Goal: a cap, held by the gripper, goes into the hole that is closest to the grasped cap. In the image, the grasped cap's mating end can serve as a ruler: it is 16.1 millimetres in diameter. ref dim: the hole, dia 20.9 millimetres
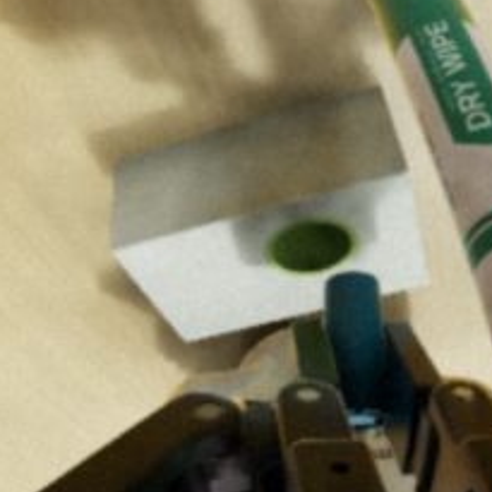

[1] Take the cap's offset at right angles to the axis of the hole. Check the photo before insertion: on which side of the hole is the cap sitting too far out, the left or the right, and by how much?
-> The right, 8.4 mm
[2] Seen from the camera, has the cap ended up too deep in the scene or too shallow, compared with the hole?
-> Too deep
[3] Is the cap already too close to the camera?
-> No
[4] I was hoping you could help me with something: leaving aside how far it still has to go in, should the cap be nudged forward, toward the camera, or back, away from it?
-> forward
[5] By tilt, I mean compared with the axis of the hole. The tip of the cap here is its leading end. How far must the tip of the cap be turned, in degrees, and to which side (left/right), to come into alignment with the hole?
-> 8.0 degrees, left
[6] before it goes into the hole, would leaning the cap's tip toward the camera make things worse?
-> yes
